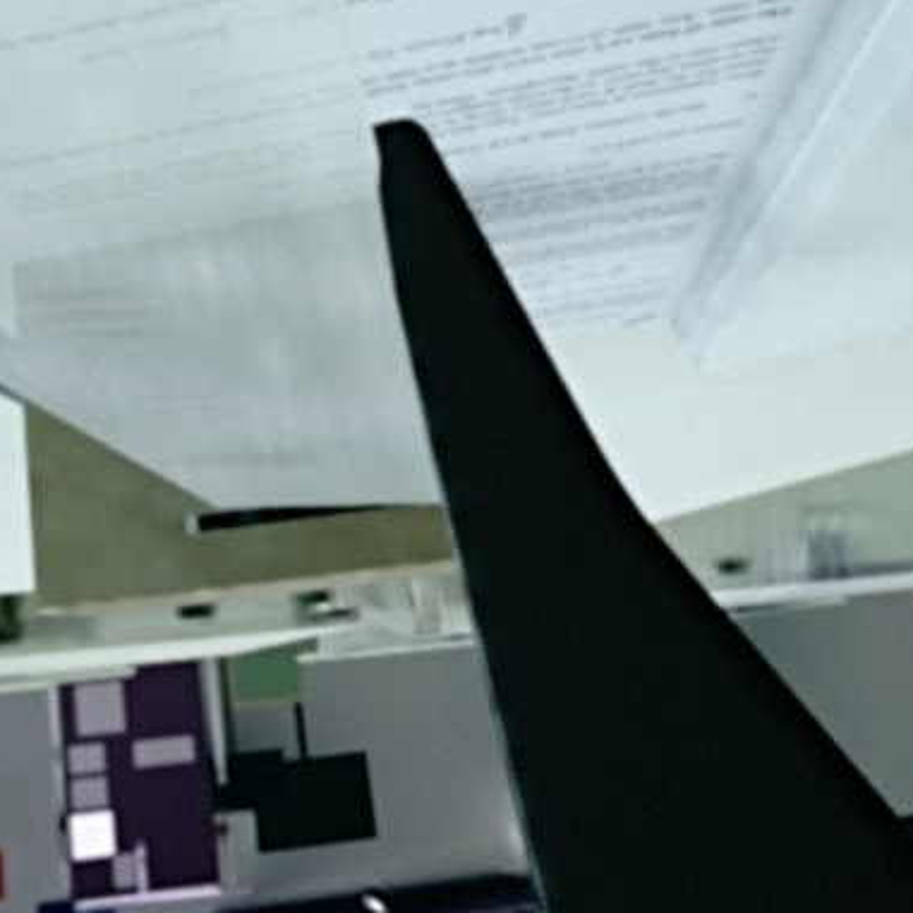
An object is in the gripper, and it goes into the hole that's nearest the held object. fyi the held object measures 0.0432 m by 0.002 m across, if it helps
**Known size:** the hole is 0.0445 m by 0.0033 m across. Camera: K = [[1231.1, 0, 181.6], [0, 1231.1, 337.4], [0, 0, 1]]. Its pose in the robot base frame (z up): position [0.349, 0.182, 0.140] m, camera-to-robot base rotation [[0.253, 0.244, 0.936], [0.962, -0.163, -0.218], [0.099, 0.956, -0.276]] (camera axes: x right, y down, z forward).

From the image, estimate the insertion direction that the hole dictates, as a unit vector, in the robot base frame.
[1.00, 0.00, 0.00]
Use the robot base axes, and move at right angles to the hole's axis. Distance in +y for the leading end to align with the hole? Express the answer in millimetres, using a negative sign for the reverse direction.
-4
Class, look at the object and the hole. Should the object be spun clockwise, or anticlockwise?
anticlockwise
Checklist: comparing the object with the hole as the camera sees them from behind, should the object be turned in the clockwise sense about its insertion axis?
No
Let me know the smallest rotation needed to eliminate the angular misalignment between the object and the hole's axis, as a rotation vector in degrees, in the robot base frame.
[0, 0, 1]
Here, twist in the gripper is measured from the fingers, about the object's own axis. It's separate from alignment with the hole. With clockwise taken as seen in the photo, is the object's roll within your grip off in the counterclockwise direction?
No
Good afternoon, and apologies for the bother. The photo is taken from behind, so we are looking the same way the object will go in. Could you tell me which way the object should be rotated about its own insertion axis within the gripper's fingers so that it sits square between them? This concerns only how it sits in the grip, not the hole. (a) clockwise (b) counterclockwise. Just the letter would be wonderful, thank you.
b
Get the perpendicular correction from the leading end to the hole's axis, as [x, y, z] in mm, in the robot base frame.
[0.0, -4.4, 0.8]
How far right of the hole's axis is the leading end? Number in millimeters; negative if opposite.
4
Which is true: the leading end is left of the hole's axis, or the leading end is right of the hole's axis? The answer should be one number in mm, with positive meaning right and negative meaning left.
4
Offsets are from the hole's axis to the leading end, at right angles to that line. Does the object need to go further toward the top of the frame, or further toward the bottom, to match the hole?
Further toward the bottom
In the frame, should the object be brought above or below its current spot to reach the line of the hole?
Below
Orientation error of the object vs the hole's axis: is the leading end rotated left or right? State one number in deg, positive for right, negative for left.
-1
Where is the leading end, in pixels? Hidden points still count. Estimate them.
(331, 499)
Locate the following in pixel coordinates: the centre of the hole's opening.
(310, 508)
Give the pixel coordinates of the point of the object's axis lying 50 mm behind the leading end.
(291, 457)
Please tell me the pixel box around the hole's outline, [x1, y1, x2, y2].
[196, 484, 431, 532]
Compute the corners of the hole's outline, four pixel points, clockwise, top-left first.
(196, 515), (428, 484), (431, 501), (197, 532)
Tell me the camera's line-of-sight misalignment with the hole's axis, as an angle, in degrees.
11°
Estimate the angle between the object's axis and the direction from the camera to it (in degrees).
10°
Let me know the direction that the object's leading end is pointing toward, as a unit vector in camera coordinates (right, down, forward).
[0.23, 0.25, 0.94]
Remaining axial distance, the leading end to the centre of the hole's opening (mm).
Hard to tell when looking along the axis: about 0 to 9 mm. A look from the side would help.
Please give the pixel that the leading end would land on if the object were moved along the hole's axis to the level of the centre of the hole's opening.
(333, 501)
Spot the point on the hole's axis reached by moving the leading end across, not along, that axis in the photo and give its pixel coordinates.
(308, 507)
